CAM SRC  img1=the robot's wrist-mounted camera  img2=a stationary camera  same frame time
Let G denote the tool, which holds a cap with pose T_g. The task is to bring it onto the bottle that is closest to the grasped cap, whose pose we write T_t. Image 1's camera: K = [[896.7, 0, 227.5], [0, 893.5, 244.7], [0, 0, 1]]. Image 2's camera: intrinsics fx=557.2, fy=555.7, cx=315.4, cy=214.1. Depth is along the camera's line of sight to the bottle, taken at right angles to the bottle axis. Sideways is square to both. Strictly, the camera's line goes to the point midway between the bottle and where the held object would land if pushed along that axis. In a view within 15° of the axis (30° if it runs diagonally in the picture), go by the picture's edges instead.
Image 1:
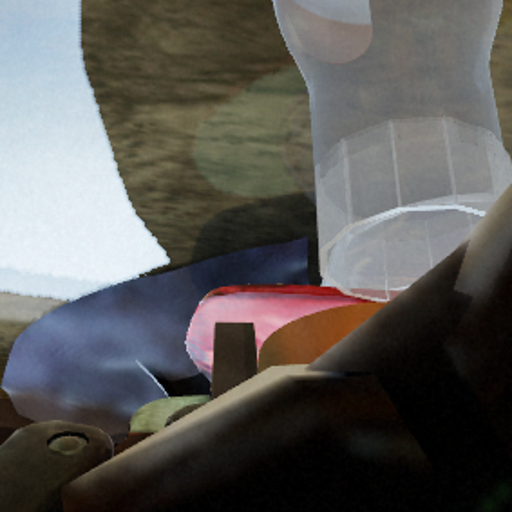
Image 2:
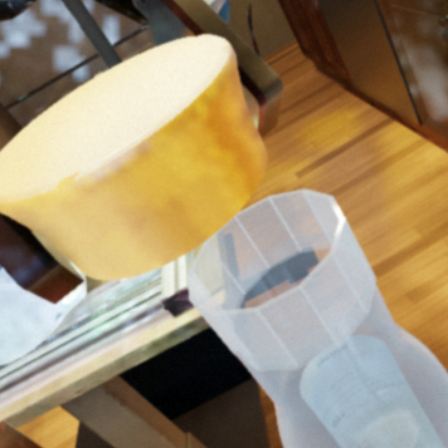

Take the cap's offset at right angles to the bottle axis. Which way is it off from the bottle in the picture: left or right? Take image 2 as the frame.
Left
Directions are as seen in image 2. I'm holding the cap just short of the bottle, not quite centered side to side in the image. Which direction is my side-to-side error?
Leftward.
